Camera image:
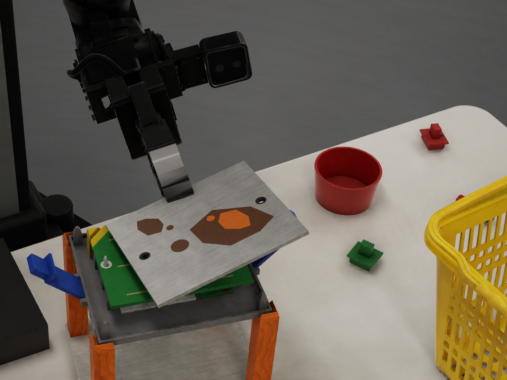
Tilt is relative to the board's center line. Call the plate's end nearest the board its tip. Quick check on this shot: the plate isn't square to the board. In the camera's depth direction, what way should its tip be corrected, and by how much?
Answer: Away from the camera, 2°
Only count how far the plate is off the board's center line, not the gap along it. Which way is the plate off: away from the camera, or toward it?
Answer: toward
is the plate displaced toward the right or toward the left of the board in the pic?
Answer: toward the right
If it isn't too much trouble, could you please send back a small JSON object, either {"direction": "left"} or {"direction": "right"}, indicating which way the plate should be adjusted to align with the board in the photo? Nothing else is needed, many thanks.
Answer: {"direction": "left"}
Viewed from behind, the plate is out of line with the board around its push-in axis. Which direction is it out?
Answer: Counterclockwise
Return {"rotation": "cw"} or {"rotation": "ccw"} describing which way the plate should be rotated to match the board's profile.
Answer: {"rotation": "cw"}
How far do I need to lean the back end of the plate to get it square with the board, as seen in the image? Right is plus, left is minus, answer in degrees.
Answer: 16°
